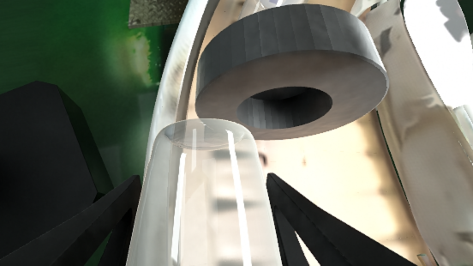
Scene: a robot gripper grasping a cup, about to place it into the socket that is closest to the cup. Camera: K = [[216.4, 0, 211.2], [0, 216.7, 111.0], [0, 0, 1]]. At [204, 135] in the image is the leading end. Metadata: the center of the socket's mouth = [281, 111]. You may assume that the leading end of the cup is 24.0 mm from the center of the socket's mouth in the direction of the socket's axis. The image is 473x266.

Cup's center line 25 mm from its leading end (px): [204, 186]
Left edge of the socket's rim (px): [235, 114]
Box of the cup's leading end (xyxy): [158, 116, 250, 148]
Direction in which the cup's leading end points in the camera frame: [-0.01, -0.90, 0.44]
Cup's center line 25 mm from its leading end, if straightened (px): [203, 186]
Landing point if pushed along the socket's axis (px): [206, 95]
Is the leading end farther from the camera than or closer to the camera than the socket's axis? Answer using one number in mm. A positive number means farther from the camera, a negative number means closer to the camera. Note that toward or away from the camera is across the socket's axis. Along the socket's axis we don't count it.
-26.6
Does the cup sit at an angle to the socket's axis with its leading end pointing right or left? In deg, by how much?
2 degrees left
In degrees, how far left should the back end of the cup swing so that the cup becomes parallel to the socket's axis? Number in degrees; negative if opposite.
+2
